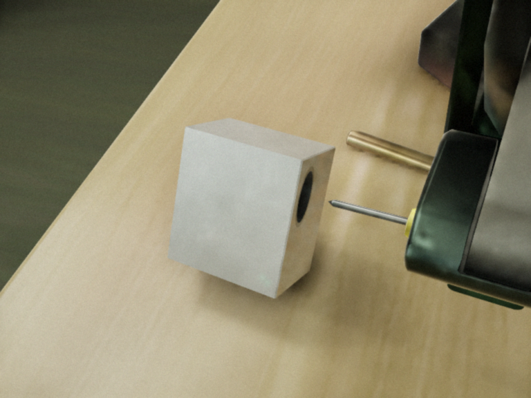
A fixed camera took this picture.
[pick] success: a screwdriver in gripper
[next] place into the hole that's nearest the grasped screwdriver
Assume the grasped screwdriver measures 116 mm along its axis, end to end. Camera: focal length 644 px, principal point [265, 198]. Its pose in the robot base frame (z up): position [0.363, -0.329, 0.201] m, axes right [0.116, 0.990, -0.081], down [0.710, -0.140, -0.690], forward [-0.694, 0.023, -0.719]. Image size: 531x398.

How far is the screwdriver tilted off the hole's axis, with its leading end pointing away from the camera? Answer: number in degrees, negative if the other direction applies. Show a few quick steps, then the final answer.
If it were straight, the screwdriver would be seen about 74° from end-on
It's seen about 72° from end-on
Its rear end leans 74 - 72 = 2° toward the camera, so its leading end points away from the camera
=> 2
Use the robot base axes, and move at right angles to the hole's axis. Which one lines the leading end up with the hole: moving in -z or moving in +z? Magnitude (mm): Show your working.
Move down in the image ≈ 0.9 mm, along [0.63, -0.42, -0.65]
Move away from the camera ≈ 2.1 mm, along [-0.54, 0.36, -0.76]
z: 0.9 × -0.65 + 2.1 × -0.76 = -2.2 mm
=> -z, 2.2 mm
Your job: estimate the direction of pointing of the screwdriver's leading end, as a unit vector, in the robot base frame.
[-0.55, -0.83, -0.06]
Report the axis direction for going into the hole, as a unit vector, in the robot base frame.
[-0.56, -0.83, 0.00]
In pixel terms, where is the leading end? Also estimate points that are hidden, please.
[327, 201]
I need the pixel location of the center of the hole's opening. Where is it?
[304, 197]
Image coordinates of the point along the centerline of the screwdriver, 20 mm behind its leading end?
[385, 216]
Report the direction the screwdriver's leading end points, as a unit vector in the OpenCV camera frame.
[-0.88, -0.23, 0.40]
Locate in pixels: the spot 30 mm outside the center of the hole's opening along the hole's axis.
[389, 223]
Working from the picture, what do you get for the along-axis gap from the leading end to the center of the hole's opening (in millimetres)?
8.8 mm
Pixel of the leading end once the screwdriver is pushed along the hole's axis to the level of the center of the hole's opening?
[303, 194]
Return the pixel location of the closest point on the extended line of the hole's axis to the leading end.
[328, 204]
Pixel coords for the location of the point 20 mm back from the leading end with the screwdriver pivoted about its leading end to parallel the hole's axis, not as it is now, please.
[385, 219]
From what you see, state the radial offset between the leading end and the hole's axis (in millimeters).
2.3 mm
